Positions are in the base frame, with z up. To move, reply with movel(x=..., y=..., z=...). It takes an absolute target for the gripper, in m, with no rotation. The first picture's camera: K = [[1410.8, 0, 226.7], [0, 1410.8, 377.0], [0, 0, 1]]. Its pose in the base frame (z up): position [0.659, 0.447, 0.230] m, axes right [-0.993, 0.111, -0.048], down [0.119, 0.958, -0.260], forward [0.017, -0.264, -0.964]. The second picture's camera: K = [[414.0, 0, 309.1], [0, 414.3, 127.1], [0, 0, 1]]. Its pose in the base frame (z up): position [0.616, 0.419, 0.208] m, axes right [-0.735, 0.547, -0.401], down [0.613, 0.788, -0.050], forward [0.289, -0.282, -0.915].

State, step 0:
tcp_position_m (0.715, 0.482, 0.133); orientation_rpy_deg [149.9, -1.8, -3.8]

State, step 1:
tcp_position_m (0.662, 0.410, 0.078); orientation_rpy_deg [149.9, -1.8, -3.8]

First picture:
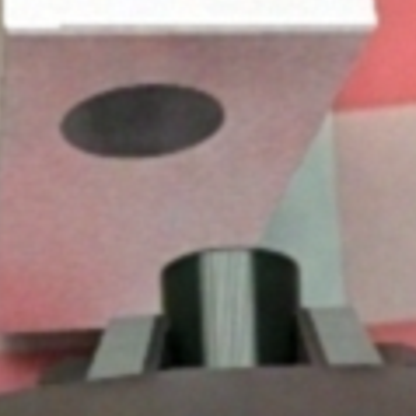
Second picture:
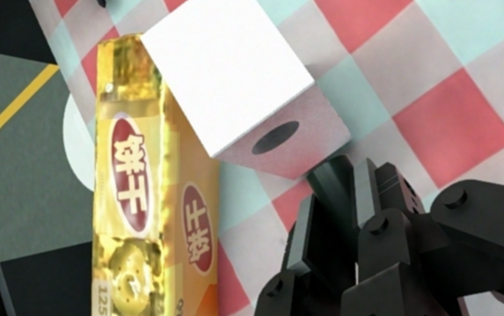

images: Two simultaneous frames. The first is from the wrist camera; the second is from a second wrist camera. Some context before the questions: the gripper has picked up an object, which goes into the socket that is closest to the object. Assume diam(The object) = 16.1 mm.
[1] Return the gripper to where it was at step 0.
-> movel(x=0.715, y=0.482, z=0.133)

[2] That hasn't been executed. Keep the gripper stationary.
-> movel(x=0.662, y=0.410, z=0.078)

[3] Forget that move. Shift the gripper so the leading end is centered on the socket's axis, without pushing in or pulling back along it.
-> movel(x=0.670, y=0.410, z=0.082)
